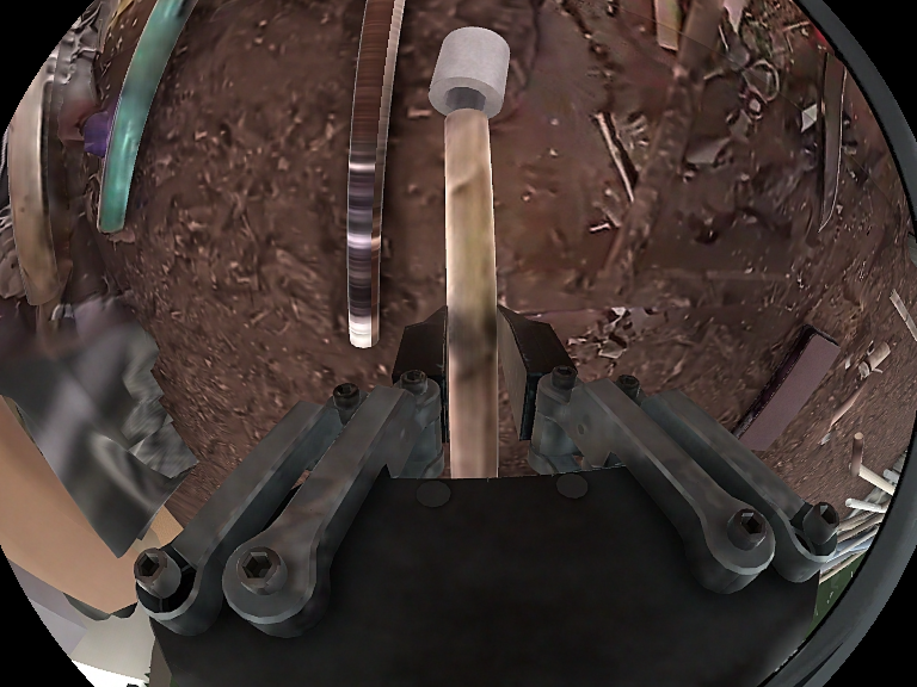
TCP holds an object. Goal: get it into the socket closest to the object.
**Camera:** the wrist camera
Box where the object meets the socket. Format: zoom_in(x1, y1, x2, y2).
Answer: zoom_in(360, 40, 590, 270)
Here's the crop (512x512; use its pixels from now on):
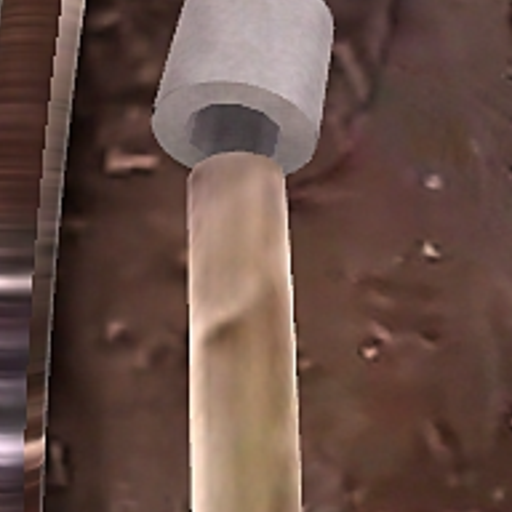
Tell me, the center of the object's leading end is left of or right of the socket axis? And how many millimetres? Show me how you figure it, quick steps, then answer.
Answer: Leading end at [236, 178], socket at [233, 134]
Gap along the axis ≈ 11.3 mm
Pushed straight in, it lands at [245, 136]
Its miss has a component of 11.7 px right
Scale that way ≈ 5.11 px/mm
Offset = 11.7 / 5.11 = 2.3 mm
So: Right, 2.3 mm
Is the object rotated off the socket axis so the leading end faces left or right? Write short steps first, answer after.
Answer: Leading end at [236, 178]
50 mm back along its center line: [244, 415]
If it were straight, that would be at [193, 411]
The difference has a component of 50.9 px right
At about 5.87 px/mm, that's 50.9 / 5.87 = 8.7 mm
Its rear end leans asin(8.7 / 50) = 10° that way, so its leading end points left
So: Left
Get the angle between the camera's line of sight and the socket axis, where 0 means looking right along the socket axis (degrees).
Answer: 51°
